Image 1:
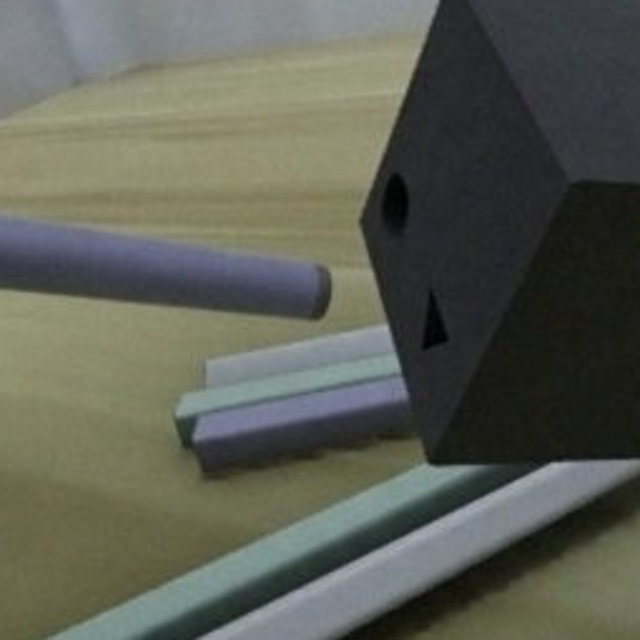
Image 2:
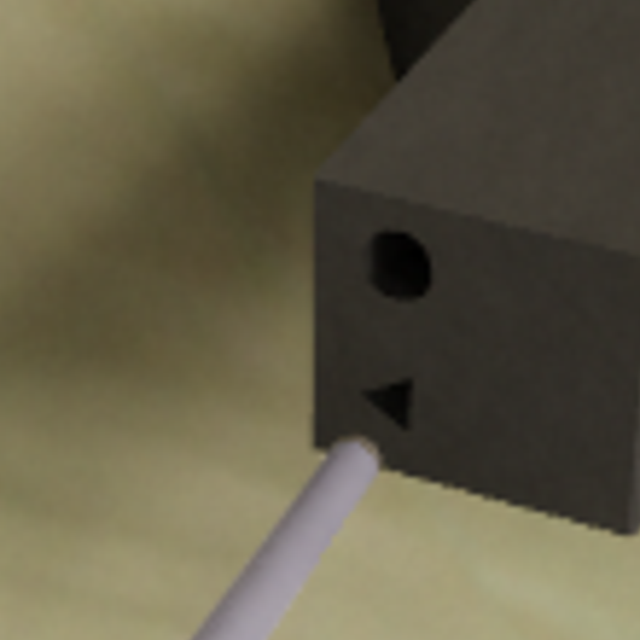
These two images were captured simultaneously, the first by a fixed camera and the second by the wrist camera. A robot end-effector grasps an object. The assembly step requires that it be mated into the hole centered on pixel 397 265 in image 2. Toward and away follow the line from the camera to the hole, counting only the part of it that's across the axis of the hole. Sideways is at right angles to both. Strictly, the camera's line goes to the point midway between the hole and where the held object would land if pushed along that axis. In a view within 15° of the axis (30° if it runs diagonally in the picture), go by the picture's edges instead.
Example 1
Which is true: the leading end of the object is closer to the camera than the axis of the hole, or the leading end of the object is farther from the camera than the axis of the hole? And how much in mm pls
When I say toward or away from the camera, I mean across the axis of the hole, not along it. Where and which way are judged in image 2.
farther, 8 mm

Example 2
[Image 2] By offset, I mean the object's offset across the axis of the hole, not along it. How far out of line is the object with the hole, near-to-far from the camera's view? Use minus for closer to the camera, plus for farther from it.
+8 mm

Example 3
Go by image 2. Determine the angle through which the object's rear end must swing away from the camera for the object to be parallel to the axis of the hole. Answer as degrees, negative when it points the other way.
5

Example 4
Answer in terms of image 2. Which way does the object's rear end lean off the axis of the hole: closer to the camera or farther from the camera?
closer

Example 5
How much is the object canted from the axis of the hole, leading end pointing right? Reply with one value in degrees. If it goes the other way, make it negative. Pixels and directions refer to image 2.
-4

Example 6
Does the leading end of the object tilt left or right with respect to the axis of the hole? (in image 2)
left
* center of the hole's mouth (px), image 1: (394, 208)
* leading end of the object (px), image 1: (323, 293)
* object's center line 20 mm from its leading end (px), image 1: (39, 256)
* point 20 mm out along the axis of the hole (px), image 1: (159, 196)
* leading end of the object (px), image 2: (358, 455)
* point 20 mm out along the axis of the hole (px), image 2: (267, 411)
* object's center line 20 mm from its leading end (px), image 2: (254, 603)
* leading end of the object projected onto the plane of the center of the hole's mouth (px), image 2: (412, 392)
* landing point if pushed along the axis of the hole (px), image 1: (435, 296)

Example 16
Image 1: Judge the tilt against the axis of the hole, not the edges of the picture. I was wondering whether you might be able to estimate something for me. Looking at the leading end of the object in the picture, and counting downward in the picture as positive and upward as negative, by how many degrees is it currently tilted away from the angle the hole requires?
+6°

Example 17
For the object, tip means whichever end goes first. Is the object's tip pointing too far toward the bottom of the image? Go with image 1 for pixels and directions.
Yes
